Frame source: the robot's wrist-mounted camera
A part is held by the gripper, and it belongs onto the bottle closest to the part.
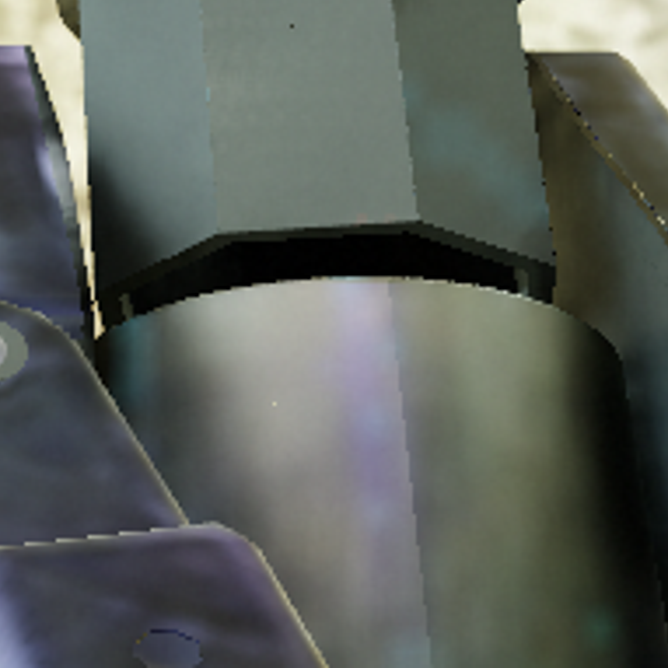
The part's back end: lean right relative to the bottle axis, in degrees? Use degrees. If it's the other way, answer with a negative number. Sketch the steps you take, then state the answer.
Leading end at [329, 392]
10 mm back along its center line: [347, 566]
If it were straight, that would be at [347, 568]
The difference has a component of 0.5 px right
At about 18.67 px/mm, that's 0.5 / 18.67 = 0.0 mm
Its back end leans asin(0.0 / 10) = 0° that way
So: 0

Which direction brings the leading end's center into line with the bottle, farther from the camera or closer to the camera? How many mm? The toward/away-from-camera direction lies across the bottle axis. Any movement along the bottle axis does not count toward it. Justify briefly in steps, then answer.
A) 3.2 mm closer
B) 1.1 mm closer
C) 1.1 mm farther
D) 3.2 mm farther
Leading end at [329, 392], bottle at [323, 316]
Gap along the axis ≈ 3.3 mm
Pushed straight on, it lands at [324, 337]
Its miss has a component of 20.8 px farther from the camera
Scale that way ≈ 6.58 px/mm
Offset = 20.8 / 6.58 = 3.2 mm
So: A

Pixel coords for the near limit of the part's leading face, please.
[317, 275]

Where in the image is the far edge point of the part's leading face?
[339, 491]
